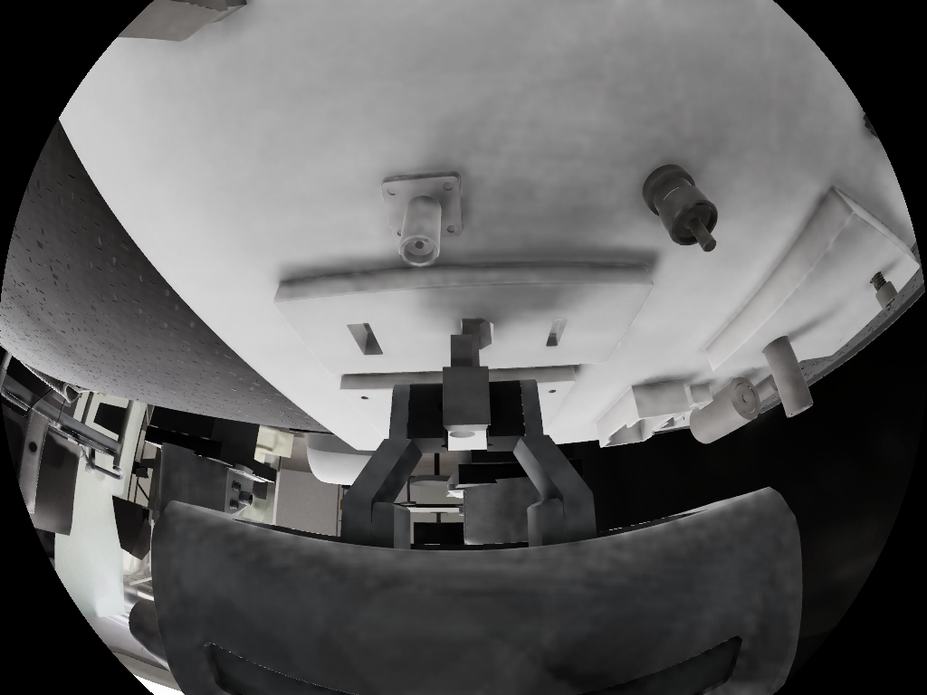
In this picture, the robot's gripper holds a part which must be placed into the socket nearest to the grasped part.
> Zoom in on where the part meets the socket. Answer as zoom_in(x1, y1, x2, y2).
zoom_in(350, 270, 540, 460)
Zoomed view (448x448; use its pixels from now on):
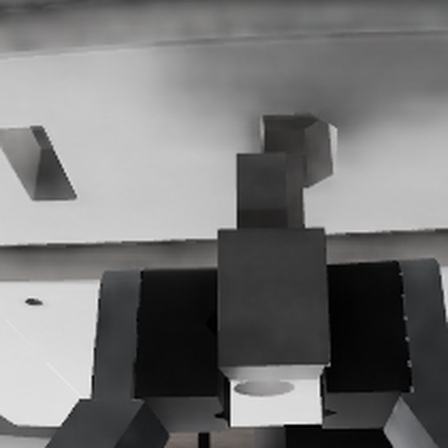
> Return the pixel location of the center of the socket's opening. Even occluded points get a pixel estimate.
(298, 155)
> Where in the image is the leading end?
(269, 175)
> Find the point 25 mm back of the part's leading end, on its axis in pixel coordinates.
(273, 367)
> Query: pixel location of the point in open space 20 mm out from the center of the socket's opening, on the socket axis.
(305, 288)
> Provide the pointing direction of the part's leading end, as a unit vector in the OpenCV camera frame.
[-0.02, -0.94, 0.33]
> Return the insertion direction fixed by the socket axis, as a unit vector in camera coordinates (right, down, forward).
[-0.03, -0.86, 0.52]
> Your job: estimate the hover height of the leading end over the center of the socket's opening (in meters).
0.005 m
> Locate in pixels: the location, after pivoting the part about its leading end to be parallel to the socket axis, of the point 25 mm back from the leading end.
(275, 358)
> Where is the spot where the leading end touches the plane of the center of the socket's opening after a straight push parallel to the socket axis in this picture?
(268, 143)
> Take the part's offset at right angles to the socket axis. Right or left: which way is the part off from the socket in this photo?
It's off to the left.
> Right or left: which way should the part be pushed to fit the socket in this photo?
It should be pushed to the right.
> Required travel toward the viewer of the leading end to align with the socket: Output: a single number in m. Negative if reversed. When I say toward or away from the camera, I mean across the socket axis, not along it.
-0.003
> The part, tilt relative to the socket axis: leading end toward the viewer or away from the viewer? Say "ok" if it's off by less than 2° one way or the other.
Toward
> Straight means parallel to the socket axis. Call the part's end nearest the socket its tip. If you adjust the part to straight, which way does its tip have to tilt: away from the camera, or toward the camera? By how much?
Away from the camera, 11.8 degrees
